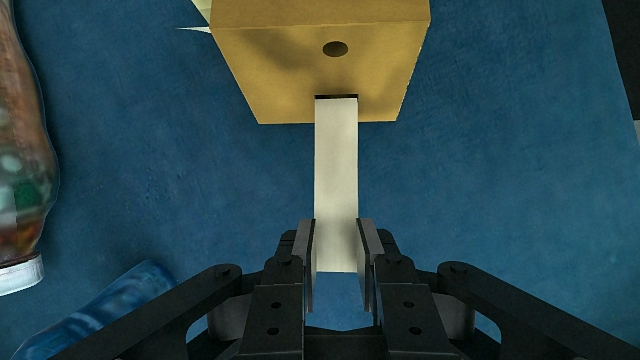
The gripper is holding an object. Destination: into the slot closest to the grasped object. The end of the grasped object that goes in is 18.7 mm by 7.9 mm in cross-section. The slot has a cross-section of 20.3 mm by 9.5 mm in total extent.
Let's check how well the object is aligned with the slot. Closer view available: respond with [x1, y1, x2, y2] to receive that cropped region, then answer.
[220, 60, 410, 250]
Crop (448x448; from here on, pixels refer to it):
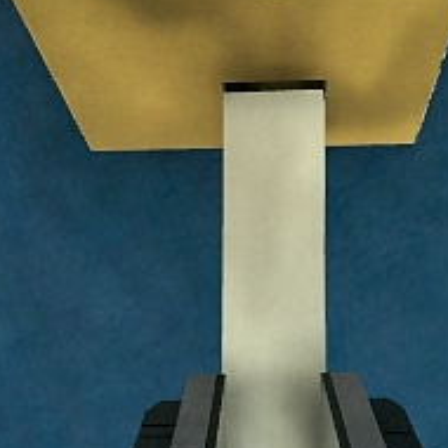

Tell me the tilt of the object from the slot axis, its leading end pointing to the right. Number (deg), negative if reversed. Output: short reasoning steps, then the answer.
Leading end at (274, 97)
50 mm back along its center line: (275, 358)
If it were straight, that would be at (278, 354)
The difference has a component of 3.4 px to the left
At about 5.51 px/mm, that's 3.4 / 5.51 = 0.6 mm
Its tail end leans asin(0.6 / 50) = 1° that way, so its leading end points to the right
Answer: +1

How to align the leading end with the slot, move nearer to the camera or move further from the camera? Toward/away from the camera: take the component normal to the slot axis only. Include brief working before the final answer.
Leading end at (274, 97), slot at (274, 93)
Gap along the axis ≈ 3.0 mm
Pushed straight in, it lands at (274, 83)
Its miss has a component of 9.9 px nearer to the camera
Scale that way ≈ 2.51 px/mm
Offset = 9.9 / 2.51 = 3.9 mm
Answer: further

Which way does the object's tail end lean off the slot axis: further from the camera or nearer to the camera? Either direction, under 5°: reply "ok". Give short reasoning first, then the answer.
If it were straight, the object would be seen about 62° from end-on
It's seen about 73° from end-on
Its tail end leans 73 - 62 = 11° further from the camera, so its leading end points nearer to the camera
Answer: further
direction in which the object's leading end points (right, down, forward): [0.00, -1.00, 0.08]
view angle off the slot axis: 62°
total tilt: 11°
